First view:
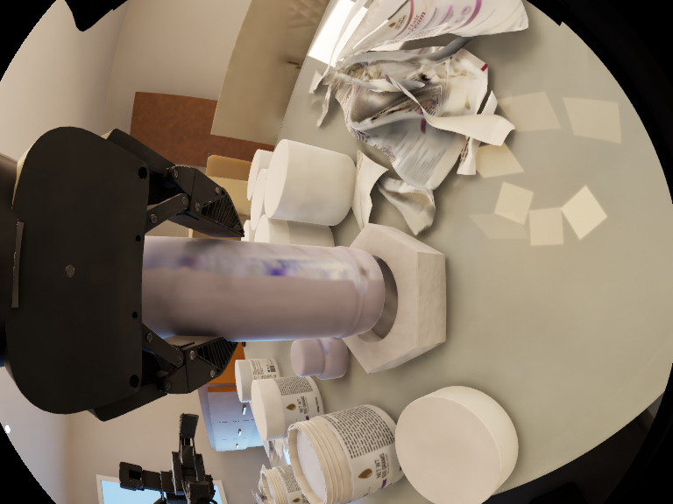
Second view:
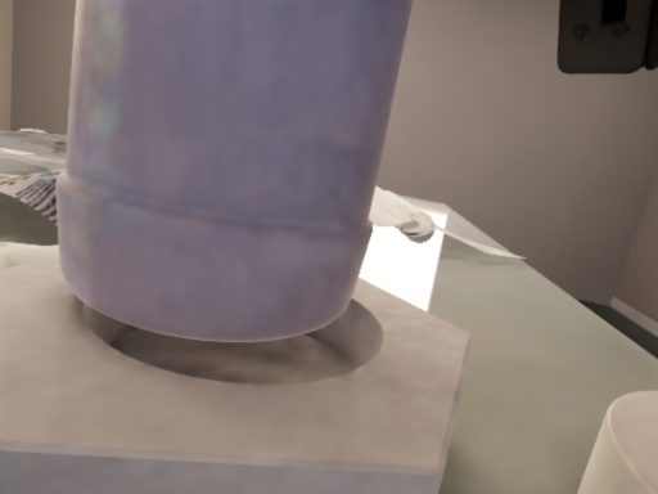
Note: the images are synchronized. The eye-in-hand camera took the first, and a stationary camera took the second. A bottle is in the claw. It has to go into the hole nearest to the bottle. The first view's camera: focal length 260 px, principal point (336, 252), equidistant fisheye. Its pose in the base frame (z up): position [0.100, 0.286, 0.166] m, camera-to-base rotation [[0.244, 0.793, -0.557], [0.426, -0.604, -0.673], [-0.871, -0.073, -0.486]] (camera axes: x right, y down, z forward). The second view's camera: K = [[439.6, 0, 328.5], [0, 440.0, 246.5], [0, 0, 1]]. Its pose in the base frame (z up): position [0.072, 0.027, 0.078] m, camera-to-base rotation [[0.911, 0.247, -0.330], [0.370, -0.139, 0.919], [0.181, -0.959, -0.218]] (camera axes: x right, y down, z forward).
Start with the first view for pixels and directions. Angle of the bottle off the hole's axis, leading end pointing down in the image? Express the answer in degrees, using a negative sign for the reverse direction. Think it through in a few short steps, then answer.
Leading end at (361, 291)
50 mm back along its center line: (308, 292)
If it were straight, that would be at (308, 291)
The difference has a component of 0.4 px down in the image
At about 1.28 px/mm, that's 0.4 / 1.28 = 0.3 mm
Its tail end leans asin(0.3 / 50) = 0° that way
Final answer: 0

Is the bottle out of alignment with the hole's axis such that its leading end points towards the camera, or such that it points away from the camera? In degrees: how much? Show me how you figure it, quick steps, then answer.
Leading end at (361, 291)
50 mm back along its center line: (308, 292)
If it were straight, that would be at (308, 291)
The difference has a component of 0.1 px towards the camera
At about 0.5 px/mm, that's 0.1 / 0.5 = 0.2 mm
Its tail end leans asin(0.2 / 50) = 0° that way
Final answer: 0 degrees

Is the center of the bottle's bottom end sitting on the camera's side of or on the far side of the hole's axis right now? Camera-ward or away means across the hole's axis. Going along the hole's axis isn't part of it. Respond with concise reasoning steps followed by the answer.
The first view: leading end at (361, 291), hole at (367, 299)
The second view: leading end at (216, 287), hole at (244, 306)
Let g be the gap along the axis, d the offset away from the first view's camera, and s the offset downward in the first view
s ≈ -6.6 mm
In the first view it looks 5.9 mm out along the axis: 0.81 g + 0.59 d + 0.01 s = 5.9
In the second view it looks 4.1 mm out along the axis: 0.93 g - 0.2 d - 0.32 s = 4.1
Solving: g = 3.3 mm, d = 5.5 mm
Final answer: Far side
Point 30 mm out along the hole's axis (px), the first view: (337, 299)
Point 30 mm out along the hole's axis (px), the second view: (260, 197)
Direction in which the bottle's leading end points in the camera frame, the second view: [-0.19, 0.96, 0.22]
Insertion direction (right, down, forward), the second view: [-0.18, 0.96, 0.22]
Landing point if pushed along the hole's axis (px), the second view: (214, 299)
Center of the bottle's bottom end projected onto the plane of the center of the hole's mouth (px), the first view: (364, 291)
